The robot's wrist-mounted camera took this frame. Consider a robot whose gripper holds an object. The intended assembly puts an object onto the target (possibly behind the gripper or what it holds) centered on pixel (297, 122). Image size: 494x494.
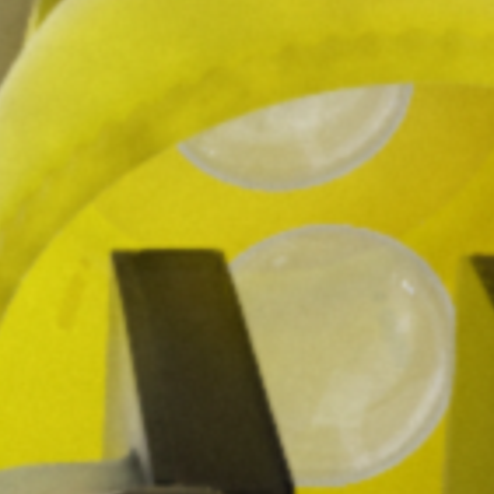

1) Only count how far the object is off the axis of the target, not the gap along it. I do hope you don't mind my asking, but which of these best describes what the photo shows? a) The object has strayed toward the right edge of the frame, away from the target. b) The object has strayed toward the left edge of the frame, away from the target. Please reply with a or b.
b
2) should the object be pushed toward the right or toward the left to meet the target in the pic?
toward the right
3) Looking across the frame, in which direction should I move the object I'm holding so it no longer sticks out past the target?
To the right.
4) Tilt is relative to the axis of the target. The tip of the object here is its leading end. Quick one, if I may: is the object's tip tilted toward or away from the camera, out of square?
Away
